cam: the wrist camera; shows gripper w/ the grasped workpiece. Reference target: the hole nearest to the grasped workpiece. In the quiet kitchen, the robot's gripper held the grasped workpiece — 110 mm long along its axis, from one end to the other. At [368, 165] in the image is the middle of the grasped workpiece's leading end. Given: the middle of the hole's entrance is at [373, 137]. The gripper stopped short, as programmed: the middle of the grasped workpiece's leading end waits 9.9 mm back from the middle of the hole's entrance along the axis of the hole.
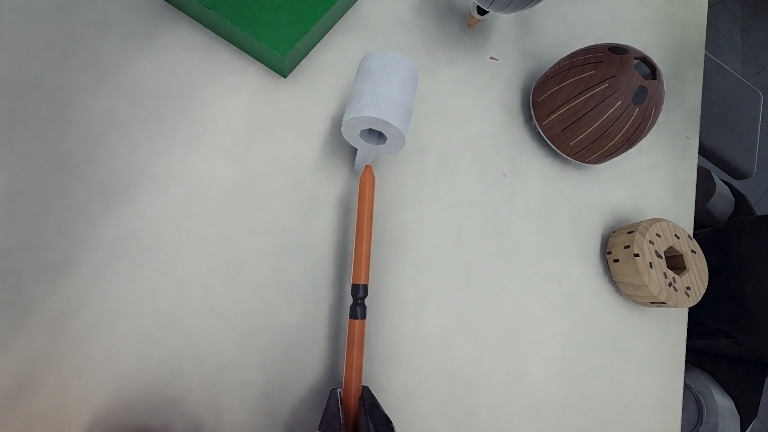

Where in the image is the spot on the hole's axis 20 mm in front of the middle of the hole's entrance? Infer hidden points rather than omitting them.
[362, 180]

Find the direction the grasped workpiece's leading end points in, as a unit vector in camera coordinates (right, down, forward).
[0.06, -0.98, 0.20]

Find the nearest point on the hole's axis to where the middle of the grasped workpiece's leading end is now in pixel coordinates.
[368, 158]

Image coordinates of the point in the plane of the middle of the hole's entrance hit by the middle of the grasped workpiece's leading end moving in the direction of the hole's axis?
[373, 145]

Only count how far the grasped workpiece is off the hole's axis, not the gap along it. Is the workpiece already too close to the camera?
No

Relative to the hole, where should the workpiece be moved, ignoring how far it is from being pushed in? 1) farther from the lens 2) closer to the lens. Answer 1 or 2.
2

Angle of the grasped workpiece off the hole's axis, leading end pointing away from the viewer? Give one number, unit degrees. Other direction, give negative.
-6.2

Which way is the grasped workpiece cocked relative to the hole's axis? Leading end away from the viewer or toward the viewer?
Toward
